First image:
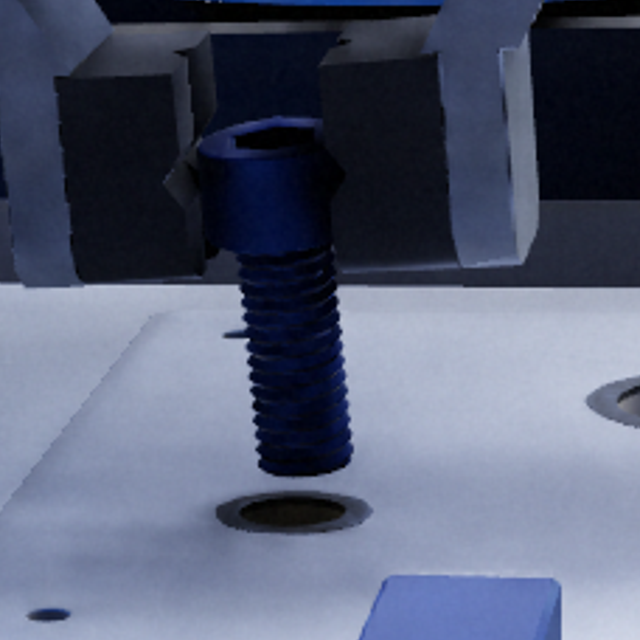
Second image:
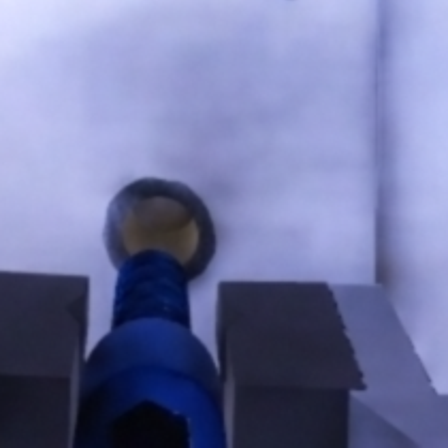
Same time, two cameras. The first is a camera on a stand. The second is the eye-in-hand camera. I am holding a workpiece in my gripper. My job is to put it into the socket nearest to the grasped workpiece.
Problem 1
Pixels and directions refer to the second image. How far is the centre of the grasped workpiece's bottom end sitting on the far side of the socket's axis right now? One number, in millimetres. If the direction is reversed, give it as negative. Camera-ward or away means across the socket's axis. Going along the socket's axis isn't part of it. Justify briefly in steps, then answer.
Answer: The second image: leading end at (151, 285), socket at (159, 235)
The first image: leading end at (306, 463), socket at (292, 511)
Let g be the gap along the axis, d the offset away from the second image's camera, and s the offset to the right in the second image
s ≈ -0.2 mm
In the second image it looks 5.0 mm out along the axis: 0.44 g + 0.9 d = 5.0
In the first image it looks 4.0 mm out along the axis: 0.96 g + 0.27 d + 0.07 s = 4.0
Solving: g = 3.0 mm, d = 4.1 mm
Answer: 4.1
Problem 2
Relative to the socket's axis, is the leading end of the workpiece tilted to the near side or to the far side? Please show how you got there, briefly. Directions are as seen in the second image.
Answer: If it were straight, the workpiece would be seen about 29° from end-on
It's seen about 24° from end-on
Its tail end leans 29 - 24 = 5° to the near side, so its leading end points to the far side
Answer: far side
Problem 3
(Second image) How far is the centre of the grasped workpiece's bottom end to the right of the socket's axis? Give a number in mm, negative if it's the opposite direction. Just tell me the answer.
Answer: -0.2
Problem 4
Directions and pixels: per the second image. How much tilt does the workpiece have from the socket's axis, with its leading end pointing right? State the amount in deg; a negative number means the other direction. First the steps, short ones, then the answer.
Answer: Leading end at (151, 285)
20 mm back along its center line: (150, 391)
If it were straight, that would be at (136, 411)
The difference has a component of 11.7 px right
At about 11.35 px/mm, that's 11.7 / 11.35 = 1.0 mm
Its tail end leans asin(1.0 / 20) = 3° that way, so its leading end points left
Answer: -3
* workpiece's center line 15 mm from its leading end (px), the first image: (288, 290)
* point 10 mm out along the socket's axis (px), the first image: (289, 393)
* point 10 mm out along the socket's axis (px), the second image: (153, 283)
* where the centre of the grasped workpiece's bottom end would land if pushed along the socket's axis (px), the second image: (153, 271)
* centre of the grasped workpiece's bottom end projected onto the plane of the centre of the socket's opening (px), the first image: (307, 498)
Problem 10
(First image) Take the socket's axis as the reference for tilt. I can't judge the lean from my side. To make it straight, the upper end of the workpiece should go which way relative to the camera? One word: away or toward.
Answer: away
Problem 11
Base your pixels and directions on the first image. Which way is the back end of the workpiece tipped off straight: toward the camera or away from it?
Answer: The back end is tipped toward the camera.
